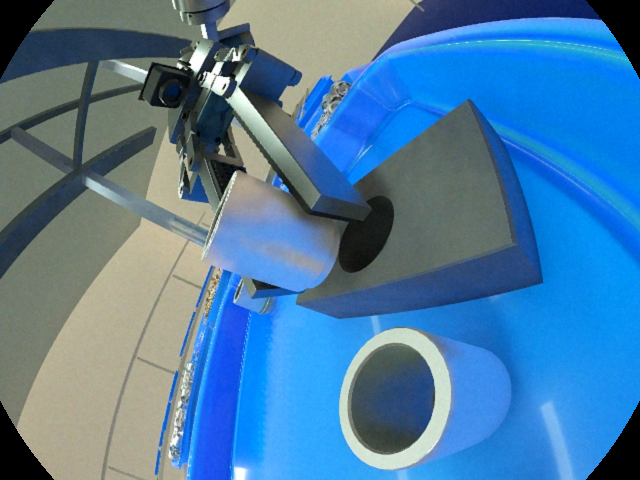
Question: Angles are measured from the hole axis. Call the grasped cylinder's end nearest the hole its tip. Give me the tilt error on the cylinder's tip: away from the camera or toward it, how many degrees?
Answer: Away from the camera, 6°
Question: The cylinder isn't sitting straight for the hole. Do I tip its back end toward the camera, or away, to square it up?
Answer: Away
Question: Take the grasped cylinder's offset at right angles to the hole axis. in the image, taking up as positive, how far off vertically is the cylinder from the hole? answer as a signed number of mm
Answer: -12.1 mm
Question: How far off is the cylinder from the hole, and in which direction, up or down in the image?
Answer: 12.1 mm down
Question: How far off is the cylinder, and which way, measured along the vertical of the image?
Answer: 12.1 mm toward the bottom
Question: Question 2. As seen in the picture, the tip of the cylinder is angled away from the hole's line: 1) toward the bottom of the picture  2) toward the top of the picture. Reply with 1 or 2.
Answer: 2
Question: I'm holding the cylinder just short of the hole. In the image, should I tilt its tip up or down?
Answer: Down
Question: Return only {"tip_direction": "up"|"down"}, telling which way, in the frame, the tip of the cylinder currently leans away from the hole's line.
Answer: {"tip_direction": "up"}
